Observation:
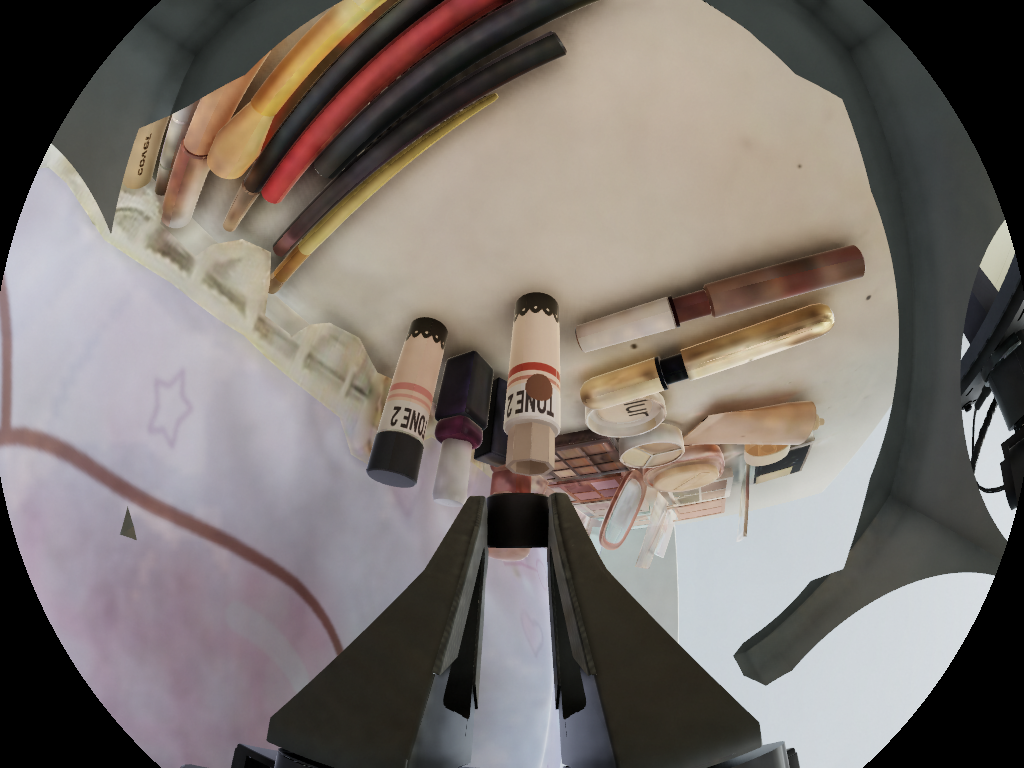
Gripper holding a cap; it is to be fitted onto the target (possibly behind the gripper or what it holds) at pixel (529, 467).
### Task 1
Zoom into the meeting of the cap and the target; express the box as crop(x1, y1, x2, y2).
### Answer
crop(450, 420, 610, 580)
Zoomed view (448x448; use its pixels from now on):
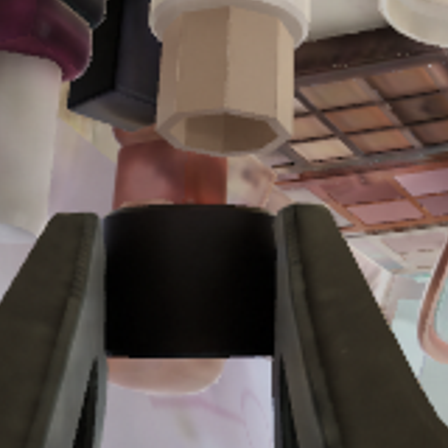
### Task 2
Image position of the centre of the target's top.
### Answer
x=223, y=134
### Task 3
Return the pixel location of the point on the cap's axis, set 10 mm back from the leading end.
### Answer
x=190, y=304
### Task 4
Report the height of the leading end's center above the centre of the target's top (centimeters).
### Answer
0.90
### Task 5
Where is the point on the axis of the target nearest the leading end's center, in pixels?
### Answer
x=219, y=210
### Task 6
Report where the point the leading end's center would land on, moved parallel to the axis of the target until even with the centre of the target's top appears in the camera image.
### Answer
x=195, y=140
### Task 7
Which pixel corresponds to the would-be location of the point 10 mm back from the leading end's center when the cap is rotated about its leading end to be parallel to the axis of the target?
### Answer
x=184, y=302
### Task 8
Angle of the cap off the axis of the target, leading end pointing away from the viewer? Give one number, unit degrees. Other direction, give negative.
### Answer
-9
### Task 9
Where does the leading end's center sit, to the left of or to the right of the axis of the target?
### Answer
left
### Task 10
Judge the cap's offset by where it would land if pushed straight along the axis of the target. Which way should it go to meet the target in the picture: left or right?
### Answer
Right
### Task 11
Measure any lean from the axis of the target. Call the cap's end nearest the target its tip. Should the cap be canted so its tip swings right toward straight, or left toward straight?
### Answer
Right
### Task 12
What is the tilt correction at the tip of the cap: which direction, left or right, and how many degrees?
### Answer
Right, 4°
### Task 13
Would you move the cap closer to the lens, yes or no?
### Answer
Yes
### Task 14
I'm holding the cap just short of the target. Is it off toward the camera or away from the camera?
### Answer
It's off away from the camera.
